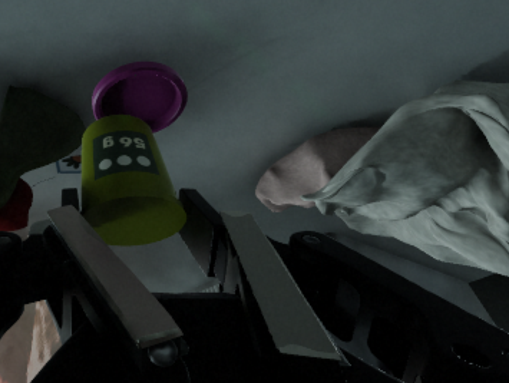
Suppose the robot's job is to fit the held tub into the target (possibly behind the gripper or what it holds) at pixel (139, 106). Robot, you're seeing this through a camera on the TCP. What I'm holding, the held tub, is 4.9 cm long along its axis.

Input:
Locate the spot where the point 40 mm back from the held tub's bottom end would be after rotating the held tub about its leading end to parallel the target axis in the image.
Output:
(126, 204)
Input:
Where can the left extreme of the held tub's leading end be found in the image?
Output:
(82, 143)
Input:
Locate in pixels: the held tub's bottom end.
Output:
(116, 137)
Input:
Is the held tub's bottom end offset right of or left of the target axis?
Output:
Left
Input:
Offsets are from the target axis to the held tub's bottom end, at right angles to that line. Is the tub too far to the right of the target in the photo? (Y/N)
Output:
N
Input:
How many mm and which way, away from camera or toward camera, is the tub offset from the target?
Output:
7.0 mm away from the camera.
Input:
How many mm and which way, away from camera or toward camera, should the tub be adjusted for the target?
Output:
7.0 mm toward the camera.
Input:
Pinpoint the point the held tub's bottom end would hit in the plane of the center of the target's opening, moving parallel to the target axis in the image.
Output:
(114, 120)
